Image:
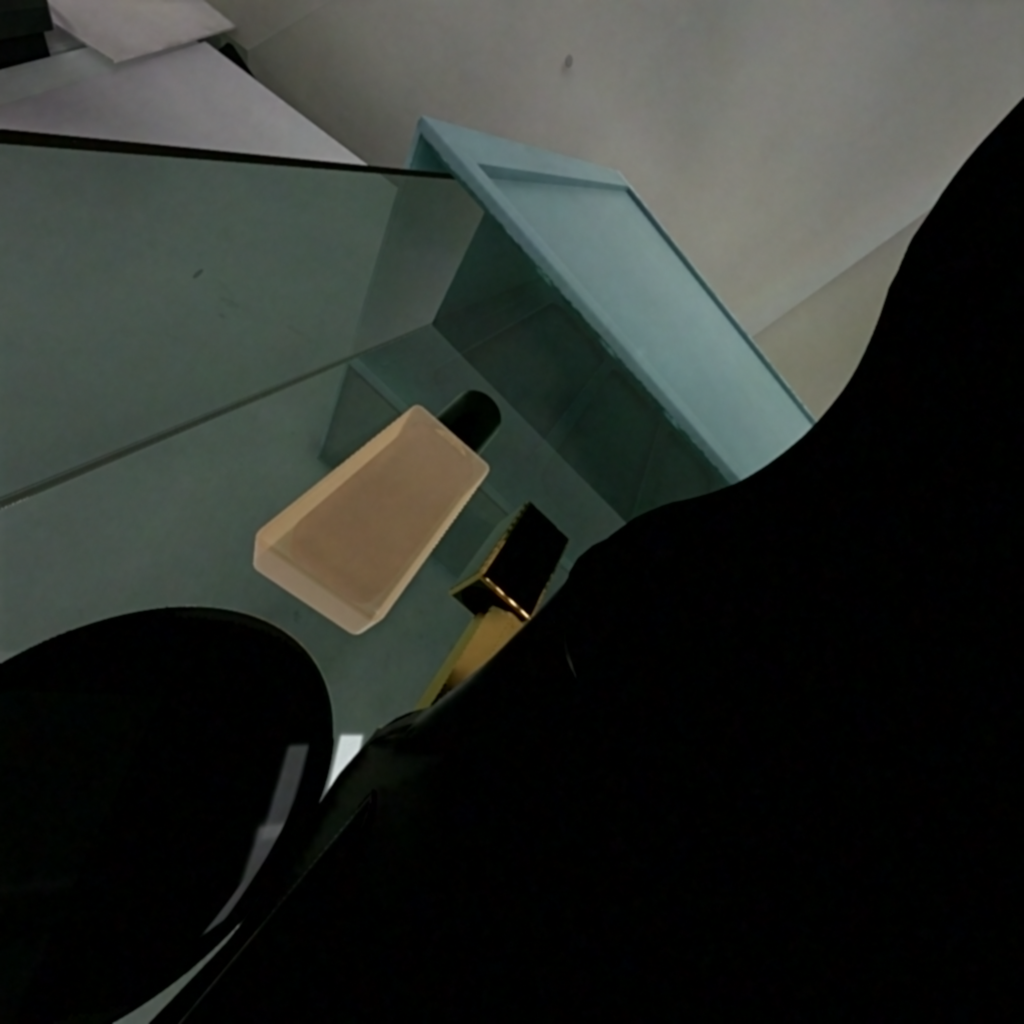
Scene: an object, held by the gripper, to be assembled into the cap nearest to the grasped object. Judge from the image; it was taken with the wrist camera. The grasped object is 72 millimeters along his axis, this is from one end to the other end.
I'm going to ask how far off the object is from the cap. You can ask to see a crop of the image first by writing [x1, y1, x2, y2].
[440, 550, 590, 700]
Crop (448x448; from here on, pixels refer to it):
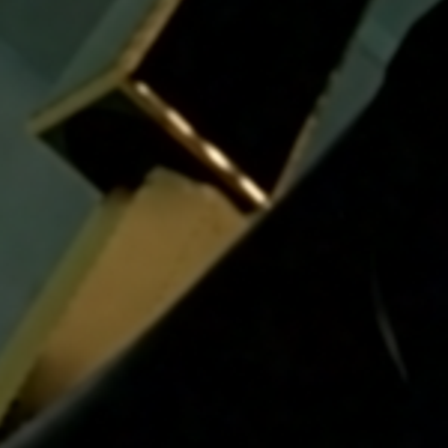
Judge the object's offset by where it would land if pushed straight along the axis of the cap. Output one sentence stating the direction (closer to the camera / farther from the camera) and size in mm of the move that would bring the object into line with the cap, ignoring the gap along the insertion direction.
Move it 3.5 mm farther from the camera.
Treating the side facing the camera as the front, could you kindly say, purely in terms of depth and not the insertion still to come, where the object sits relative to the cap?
In front of it
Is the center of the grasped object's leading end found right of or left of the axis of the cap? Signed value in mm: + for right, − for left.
6.9
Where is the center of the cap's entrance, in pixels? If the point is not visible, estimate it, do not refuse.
[141, 170]
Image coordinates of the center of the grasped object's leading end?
[187, 225]
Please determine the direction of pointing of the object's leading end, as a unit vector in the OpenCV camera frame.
[0.43, -0.57, 0.70]
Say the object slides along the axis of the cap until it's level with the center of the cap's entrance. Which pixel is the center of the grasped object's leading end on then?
[205, 191]
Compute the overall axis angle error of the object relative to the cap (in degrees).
1.8
